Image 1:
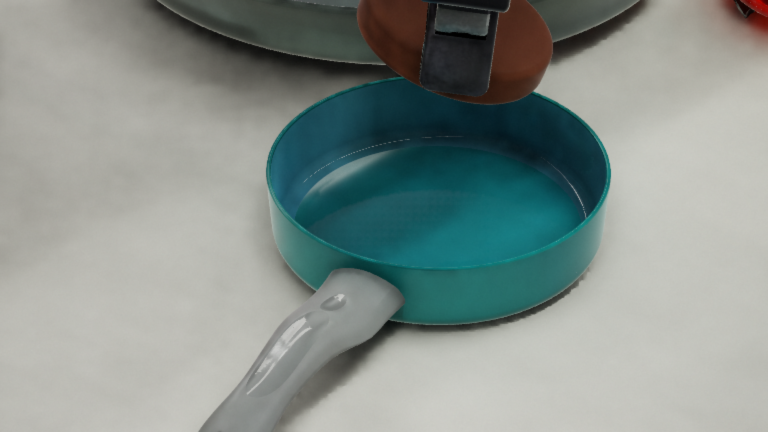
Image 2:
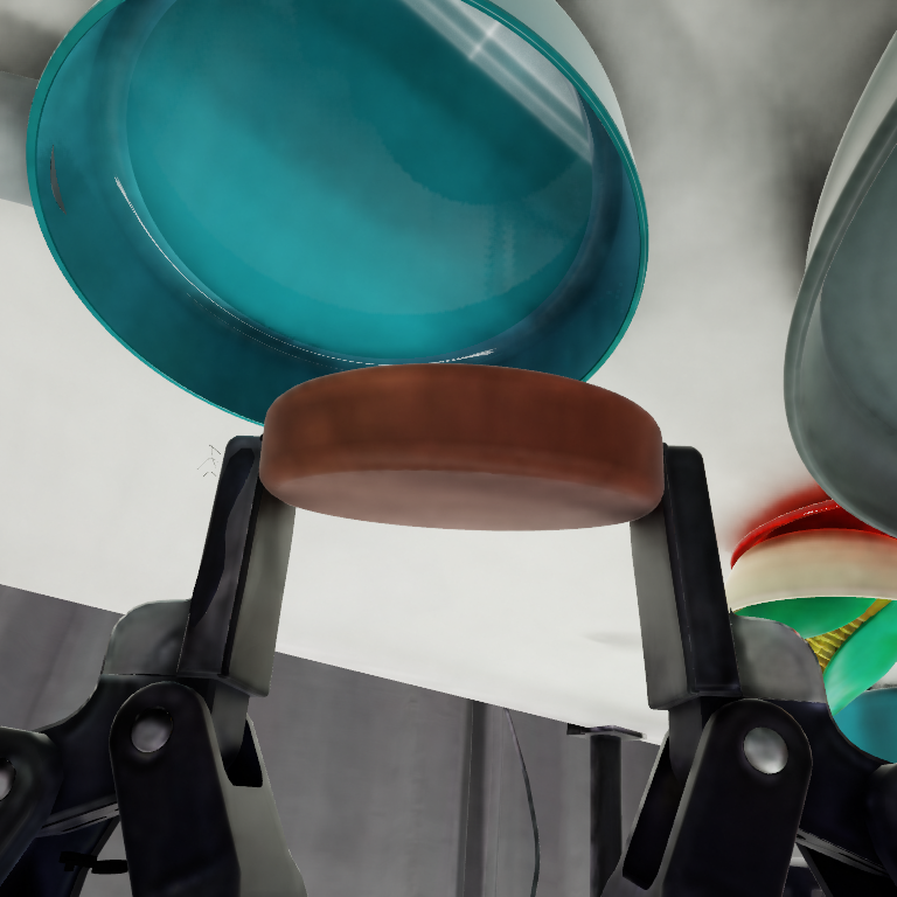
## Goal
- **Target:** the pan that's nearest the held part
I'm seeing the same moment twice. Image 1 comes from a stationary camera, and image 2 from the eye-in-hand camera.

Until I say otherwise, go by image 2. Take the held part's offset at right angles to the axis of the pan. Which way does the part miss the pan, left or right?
right
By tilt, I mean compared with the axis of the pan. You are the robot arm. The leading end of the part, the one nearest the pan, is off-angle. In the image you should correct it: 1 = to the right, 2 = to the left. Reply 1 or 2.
1
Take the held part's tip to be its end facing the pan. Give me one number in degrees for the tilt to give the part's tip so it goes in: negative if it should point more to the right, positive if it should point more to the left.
-3°
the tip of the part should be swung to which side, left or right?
right
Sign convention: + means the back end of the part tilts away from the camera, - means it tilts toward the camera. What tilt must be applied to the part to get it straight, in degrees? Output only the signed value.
-19
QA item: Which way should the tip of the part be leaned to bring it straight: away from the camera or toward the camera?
The tip should be leaned 19° away from the camera.
